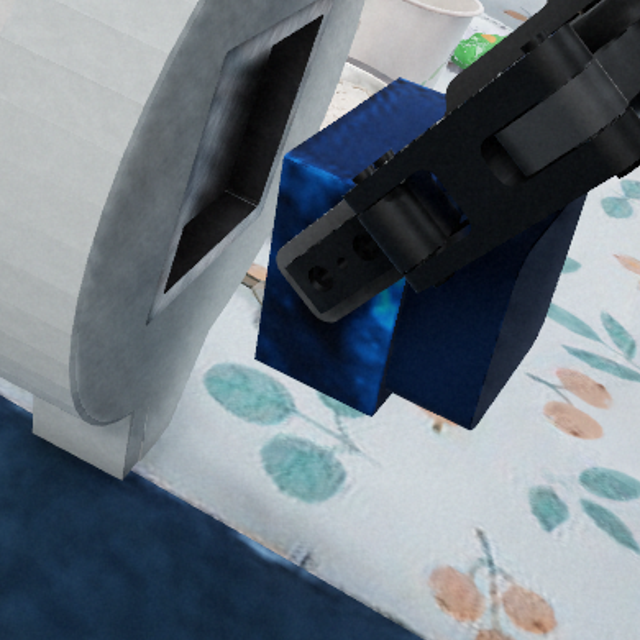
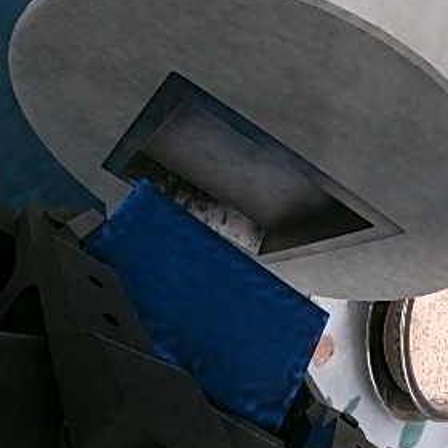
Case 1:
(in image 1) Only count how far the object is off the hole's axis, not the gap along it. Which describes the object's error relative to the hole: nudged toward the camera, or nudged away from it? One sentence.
It's nudged away from the camera.
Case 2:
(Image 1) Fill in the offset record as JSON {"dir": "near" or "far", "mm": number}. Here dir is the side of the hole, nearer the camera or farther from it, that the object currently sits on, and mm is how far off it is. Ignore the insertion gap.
{"dir": "far", "mm": 7.5}
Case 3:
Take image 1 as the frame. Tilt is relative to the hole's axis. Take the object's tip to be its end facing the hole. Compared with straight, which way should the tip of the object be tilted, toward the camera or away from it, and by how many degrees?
Toward the camera, 11.8°
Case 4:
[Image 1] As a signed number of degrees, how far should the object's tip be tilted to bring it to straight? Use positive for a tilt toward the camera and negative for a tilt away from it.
+11.8°
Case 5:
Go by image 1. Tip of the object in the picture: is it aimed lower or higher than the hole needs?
lower
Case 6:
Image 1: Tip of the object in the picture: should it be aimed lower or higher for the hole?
higher
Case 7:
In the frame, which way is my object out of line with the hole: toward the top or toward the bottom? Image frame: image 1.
bottom
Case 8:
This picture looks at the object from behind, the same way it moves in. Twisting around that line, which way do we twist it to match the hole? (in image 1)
Clockwise.
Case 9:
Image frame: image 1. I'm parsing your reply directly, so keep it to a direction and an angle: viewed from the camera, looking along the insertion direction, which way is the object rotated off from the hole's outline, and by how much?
counterclockwise 6.1°
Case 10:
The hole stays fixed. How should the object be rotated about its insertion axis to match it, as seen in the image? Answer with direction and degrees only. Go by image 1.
clockwise 6.1 degrees
